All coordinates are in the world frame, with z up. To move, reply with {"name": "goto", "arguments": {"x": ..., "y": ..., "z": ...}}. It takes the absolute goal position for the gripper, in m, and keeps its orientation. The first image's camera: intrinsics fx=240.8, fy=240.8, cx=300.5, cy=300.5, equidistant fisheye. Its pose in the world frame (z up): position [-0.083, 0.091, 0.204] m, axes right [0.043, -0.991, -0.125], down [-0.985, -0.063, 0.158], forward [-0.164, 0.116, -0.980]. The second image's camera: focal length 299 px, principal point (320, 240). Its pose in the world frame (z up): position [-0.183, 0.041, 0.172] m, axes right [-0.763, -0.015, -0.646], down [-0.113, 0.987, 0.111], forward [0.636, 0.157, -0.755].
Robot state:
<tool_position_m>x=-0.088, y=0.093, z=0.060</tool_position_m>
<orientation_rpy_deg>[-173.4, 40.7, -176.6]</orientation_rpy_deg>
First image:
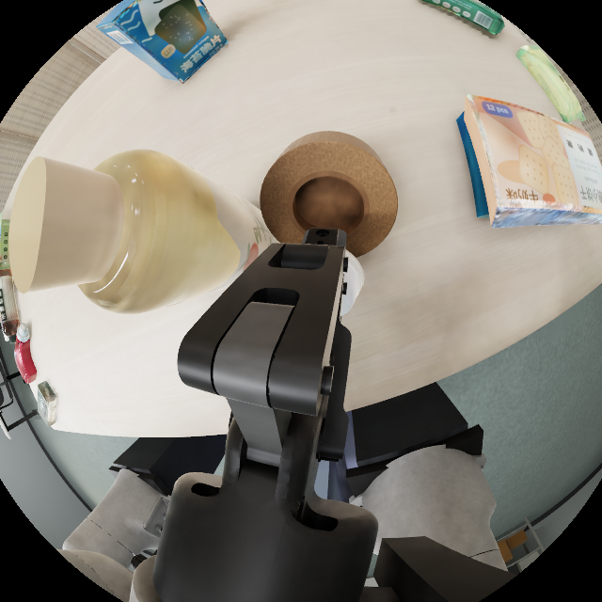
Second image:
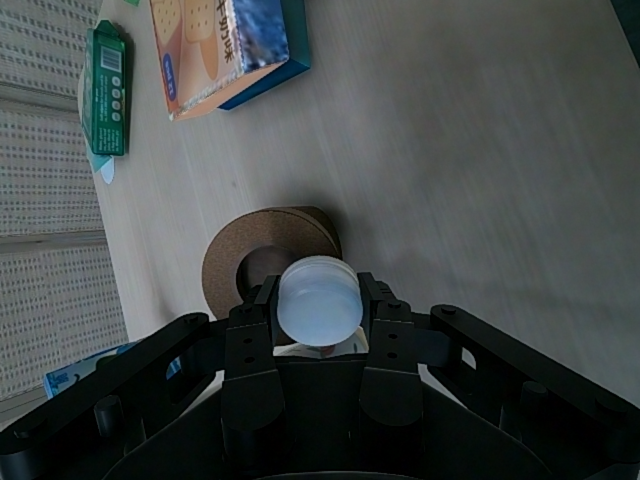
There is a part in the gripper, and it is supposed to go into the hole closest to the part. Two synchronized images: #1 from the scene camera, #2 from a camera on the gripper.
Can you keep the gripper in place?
{"name": "goto", "arguments": {"x": -0.088, "y": 0.093, "z": 0.060}}
